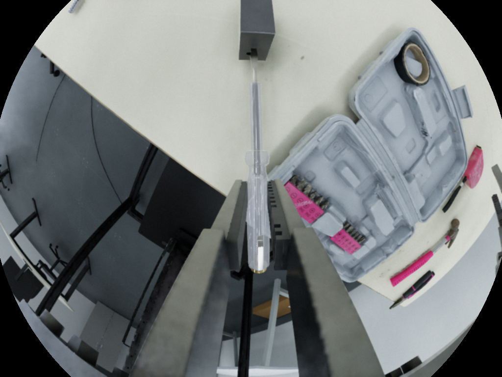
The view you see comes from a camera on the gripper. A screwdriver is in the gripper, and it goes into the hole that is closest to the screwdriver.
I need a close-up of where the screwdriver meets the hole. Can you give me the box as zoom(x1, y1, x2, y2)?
zoom(190, 0, 290, 100)
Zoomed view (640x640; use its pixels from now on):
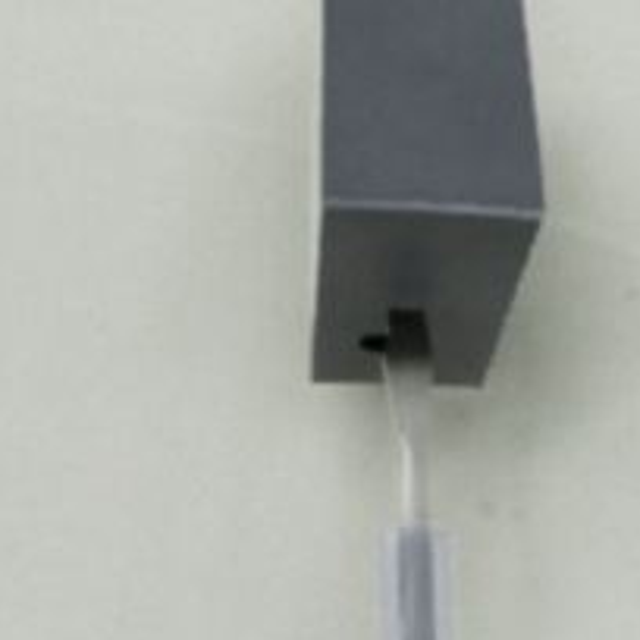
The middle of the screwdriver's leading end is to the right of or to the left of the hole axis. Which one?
right
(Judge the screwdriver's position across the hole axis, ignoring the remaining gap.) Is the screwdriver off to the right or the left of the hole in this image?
The right
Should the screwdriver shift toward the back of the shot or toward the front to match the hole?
Toward the back
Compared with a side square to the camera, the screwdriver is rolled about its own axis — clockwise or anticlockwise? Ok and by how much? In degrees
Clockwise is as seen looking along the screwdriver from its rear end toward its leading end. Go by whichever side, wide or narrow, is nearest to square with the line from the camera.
Hard to tell from this view: somewhere between 26° clockwise and 5° anticlockwise. A closer look or another angle would help.
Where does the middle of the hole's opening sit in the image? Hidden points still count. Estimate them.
[387, 343]
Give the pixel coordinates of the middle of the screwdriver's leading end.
[406, 311]
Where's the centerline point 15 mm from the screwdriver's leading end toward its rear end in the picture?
[411, 451]
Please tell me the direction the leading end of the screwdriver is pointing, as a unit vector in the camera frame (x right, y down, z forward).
[-0.03, -0.98, -0.21]
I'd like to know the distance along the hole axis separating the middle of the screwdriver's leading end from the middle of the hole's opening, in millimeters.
1 mm
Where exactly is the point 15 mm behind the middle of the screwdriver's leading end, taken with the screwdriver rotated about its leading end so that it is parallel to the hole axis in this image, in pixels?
[410, 449]
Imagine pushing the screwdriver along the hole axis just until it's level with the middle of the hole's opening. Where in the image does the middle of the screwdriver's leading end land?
[406, 305]
